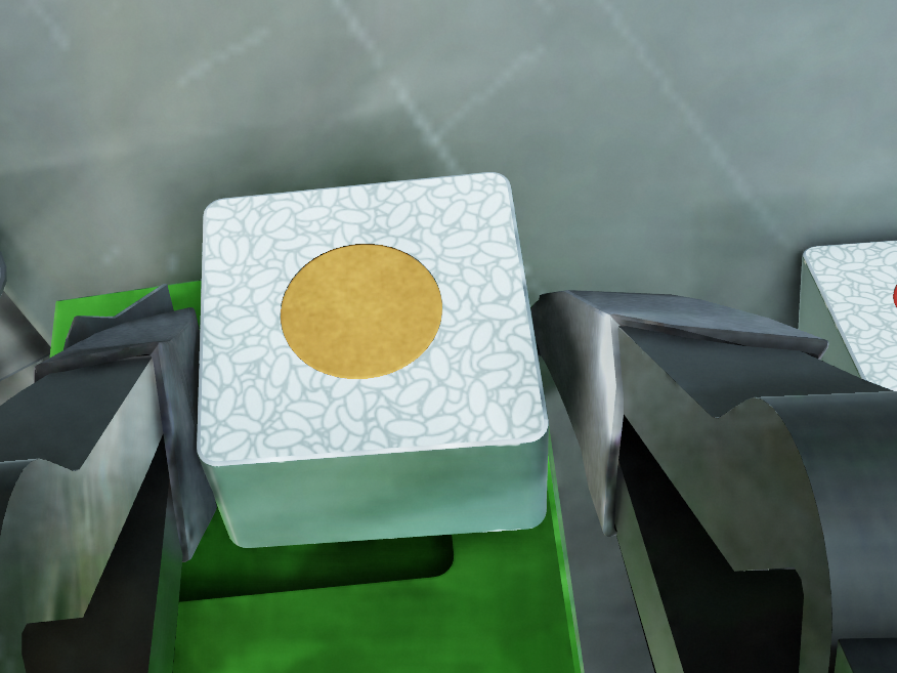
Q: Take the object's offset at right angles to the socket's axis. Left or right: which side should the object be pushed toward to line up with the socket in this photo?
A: left
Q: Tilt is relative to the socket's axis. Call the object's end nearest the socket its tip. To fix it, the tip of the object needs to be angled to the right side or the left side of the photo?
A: It needs to be angled to the right side.
